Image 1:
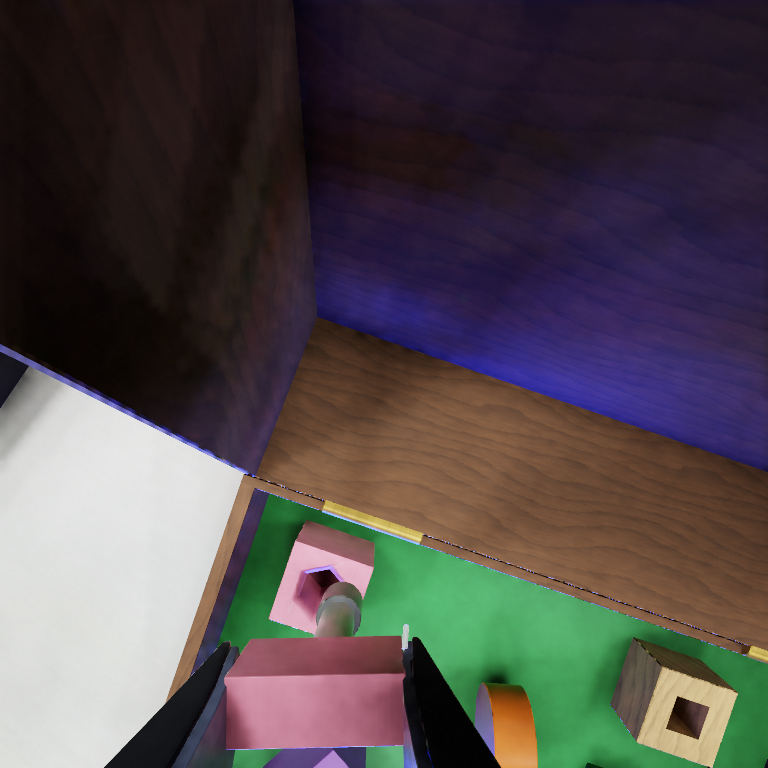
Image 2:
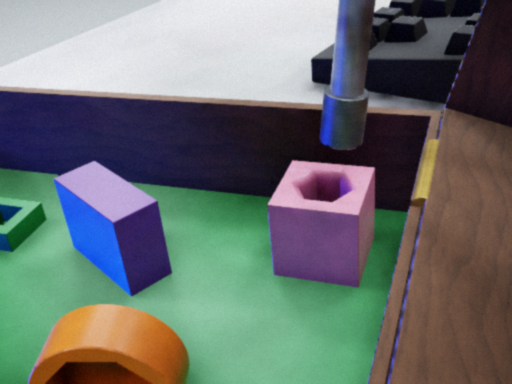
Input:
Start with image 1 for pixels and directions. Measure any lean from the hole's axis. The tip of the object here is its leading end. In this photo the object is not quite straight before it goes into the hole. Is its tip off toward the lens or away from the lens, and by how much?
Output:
Away from the lens, 7°
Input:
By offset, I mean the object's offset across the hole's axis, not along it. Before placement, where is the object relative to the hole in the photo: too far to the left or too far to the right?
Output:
It's too far to the right.
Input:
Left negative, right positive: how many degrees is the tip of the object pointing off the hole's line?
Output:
2°
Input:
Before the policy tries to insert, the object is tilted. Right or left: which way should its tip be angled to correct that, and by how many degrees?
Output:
Left, 2 degrees
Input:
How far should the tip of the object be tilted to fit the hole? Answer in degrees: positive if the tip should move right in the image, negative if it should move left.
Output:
-2°
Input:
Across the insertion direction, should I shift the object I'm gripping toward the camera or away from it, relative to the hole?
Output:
I should shift it away from the camera.
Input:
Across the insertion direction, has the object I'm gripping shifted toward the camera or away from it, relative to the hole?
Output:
It has shifted toward the camera.
